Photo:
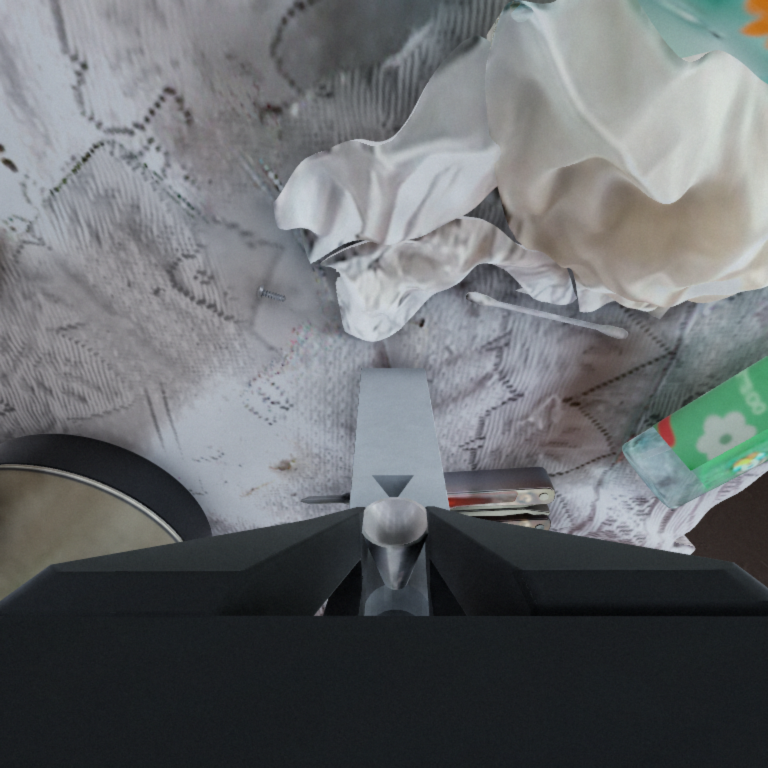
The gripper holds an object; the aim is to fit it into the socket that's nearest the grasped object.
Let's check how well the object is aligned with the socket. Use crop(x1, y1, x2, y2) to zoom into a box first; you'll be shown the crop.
crop(290, 470, 530, 710)
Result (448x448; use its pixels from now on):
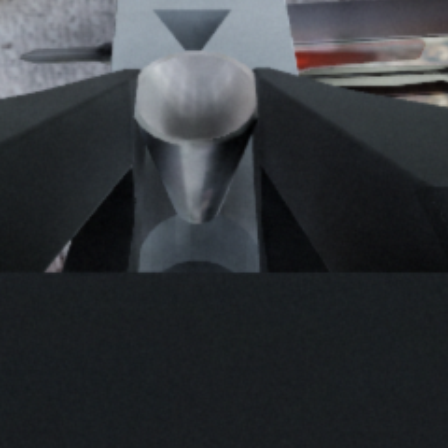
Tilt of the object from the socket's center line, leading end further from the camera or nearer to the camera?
nearer
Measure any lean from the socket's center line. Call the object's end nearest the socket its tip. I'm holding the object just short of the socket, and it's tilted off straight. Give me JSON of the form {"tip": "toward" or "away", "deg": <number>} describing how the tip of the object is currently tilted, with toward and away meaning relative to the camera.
{"tip": "toward", "deg": 5.7}
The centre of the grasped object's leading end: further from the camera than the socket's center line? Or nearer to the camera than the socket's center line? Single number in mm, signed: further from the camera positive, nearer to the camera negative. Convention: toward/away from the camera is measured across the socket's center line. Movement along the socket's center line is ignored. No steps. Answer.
5.4
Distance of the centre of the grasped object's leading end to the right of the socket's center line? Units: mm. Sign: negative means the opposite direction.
-0.6
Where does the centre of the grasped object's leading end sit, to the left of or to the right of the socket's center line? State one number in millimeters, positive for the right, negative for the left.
-0.6
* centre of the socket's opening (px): (200, 268)
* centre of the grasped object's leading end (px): (197, 206)
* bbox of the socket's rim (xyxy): [136, 210, 264, 335]
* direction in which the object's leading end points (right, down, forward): [0.01, 0.91, 0.43]
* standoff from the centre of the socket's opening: 4.6 mm
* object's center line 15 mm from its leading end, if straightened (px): (199, 127)
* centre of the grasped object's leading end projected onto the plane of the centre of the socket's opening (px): (196, 228)
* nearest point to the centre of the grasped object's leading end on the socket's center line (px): (200, 246)
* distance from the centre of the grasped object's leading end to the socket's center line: 5.5 mm
